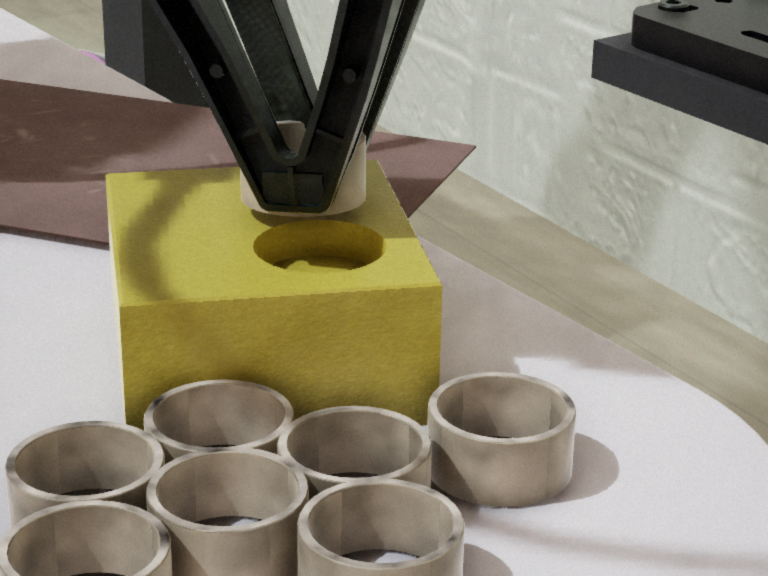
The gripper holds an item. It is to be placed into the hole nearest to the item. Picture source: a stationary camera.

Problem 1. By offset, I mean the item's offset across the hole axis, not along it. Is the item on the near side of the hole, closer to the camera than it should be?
No
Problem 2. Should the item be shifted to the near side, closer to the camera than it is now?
Yes
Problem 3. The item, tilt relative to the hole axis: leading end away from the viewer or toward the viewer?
Toward
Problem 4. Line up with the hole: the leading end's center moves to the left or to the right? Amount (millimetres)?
3.3 mm right
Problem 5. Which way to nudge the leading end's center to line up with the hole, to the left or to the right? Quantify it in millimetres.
3.3 mm right
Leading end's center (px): (303, 197)
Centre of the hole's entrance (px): (319, 245)
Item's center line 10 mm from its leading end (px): (303, 150)
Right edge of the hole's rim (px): (386, 245)
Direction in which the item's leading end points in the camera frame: [-0.01, 0.94, 0.35]
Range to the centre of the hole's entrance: 33.4 cm
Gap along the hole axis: 2.9 mm
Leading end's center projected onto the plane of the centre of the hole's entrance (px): (303, 210)
